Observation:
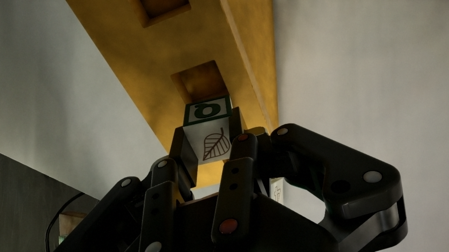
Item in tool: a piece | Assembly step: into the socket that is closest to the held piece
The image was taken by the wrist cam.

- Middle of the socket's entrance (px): (201, 87)
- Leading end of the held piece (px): (212, 118)
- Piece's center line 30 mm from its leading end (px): (213, 141)
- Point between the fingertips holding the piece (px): (212, 129)
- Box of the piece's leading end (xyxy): [184, 93, 238, 140]
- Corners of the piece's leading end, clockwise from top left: (184, 103), (229, 93), (238, 131), (197, 140)
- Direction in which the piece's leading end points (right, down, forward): [-0.05, -0.50, 0.86]
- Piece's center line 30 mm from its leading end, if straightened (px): (209, 146)
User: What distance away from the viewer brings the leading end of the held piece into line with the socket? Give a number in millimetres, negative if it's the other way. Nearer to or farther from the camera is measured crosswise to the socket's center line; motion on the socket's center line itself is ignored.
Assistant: -13.2
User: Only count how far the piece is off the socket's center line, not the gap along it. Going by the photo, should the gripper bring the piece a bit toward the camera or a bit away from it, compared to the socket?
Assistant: A bit toward the camera, 13.2 mm.
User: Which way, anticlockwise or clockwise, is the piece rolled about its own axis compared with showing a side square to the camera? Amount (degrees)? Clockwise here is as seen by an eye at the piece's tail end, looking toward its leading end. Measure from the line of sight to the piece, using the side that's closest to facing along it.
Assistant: Anticlockwise, 12.1°
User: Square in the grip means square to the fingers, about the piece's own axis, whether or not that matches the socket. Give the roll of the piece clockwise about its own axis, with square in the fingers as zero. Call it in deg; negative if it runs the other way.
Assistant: +7.6
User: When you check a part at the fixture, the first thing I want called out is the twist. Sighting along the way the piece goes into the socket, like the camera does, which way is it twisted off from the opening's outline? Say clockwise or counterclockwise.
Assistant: clockwise
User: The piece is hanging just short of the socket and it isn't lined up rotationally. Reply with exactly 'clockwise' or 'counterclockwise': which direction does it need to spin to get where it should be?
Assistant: counterclockwise
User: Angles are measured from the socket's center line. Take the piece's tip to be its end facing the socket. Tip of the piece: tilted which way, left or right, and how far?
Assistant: 3.5° to the left
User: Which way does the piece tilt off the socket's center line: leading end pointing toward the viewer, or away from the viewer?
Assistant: Away
